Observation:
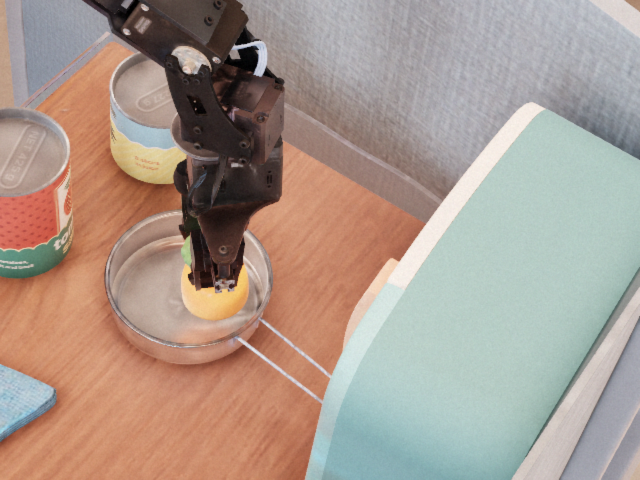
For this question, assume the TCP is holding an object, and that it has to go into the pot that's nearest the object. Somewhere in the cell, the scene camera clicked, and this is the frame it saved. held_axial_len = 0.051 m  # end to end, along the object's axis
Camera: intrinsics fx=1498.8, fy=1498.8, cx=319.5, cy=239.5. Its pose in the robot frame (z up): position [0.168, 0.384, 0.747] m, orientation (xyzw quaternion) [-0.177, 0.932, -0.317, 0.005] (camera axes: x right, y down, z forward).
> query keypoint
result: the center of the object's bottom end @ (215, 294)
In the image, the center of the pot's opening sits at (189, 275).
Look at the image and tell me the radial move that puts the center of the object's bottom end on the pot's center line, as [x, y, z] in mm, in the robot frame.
[20.1, -10.0, 0.0]
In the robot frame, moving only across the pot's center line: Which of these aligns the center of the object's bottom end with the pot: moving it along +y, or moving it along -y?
-y
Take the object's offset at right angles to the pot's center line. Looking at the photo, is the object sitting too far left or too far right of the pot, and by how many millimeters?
Too far right, 16 mm
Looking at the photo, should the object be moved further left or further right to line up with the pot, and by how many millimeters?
Further left, 16 mm
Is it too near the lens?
Yes
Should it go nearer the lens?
No
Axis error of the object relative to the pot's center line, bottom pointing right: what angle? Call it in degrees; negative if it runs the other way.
5
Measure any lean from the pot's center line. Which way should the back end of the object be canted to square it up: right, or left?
It should be canted right.
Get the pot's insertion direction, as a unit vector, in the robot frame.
[0.00, 0.00, -1.00]
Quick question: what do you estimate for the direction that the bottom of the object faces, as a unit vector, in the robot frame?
[-0.08, -0.02, -1.00]
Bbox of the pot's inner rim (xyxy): [109, 212, 268, 342]
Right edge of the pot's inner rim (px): (269, 280)
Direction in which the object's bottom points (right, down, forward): [-0.02, 0.60, 0.80]
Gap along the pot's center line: 6 mm
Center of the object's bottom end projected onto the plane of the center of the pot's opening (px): (215, 299)
